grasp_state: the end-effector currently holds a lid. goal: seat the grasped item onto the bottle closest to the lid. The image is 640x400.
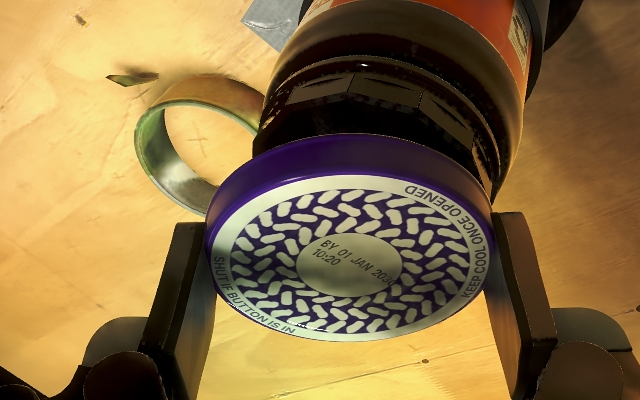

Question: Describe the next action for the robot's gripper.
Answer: Swing the lid's rear end 15.8° left, pivoting on its leading end. Shift the lid 1.8 mm toward the camera. Then guide it straight on.
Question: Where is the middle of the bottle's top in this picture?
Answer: (363, 194)
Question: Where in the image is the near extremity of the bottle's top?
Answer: (396, 100)
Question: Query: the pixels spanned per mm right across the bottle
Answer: 4.0
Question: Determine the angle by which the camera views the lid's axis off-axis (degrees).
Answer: 51.5°
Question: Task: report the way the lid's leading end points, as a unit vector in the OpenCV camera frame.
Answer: [0.01, -0.74, 0.67]
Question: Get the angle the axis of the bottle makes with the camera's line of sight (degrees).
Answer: 44.9°
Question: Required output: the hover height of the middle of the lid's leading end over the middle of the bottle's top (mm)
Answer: 13.3 mm
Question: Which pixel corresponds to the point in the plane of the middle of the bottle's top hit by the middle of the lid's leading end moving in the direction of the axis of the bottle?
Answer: (361, 199)
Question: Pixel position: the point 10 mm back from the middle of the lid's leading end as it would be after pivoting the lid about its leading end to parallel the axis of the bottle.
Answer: (337, 269)
